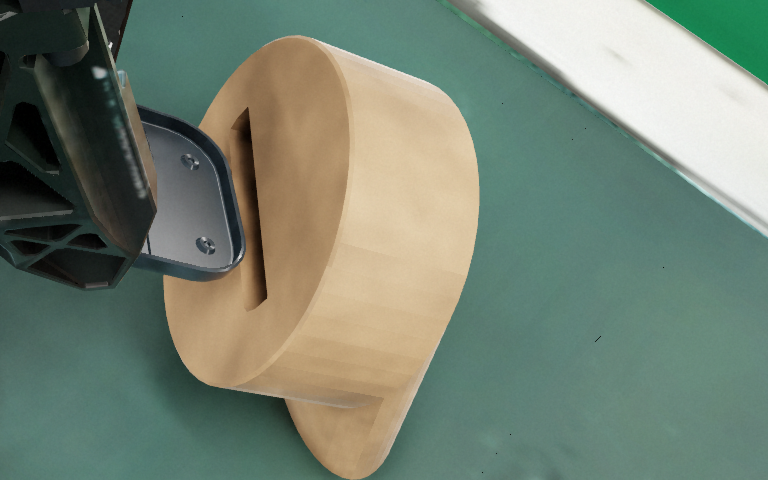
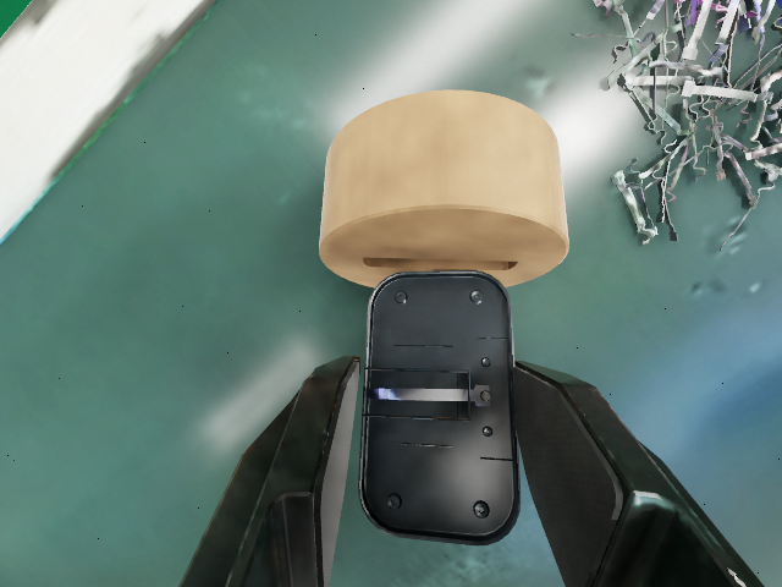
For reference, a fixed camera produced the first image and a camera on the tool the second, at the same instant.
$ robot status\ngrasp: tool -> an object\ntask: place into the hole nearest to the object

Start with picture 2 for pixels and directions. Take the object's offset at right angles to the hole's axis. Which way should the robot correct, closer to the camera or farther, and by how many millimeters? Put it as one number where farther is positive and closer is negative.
-2 mm
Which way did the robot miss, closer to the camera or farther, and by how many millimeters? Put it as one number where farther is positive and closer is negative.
+2 mm
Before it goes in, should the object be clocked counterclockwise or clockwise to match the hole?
clockwise
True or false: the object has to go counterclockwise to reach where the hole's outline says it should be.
False.
